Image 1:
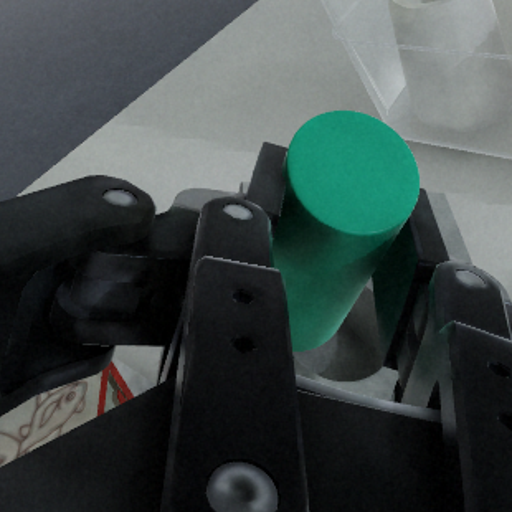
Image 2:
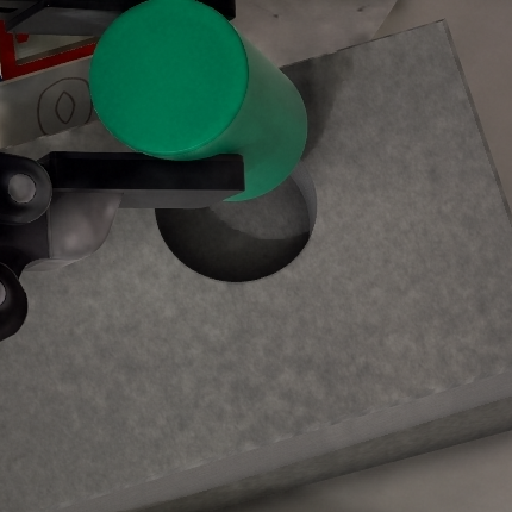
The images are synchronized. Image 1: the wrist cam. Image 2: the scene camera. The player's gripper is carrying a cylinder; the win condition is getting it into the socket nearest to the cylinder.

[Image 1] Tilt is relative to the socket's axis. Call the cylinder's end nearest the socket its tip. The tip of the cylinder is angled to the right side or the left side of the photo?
It is angled to the left side.
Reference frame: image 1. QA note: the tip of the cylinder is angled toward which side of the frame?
Left
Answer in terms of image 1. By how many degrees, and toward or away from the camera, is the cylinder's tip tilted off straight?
15 degrees, away from the camera.
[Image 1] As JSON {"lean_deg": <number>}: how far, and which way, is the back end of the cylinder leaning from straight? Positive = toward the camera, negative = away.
{"lean_deg": 15}
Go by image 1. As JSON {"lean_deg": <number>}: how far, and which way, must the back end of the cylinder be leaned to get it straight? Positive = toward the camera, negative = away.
{"lean_deg": -15}
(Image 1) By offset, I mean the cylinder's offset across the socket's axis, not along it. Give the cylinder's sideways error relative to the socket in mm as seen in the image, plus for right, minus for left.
-13 mm
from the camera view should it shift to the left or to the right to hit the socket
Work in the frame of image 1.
to the right
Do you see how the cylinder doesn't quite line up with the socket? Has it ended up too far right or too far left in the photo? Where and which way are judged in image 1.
It's ended up too far left.
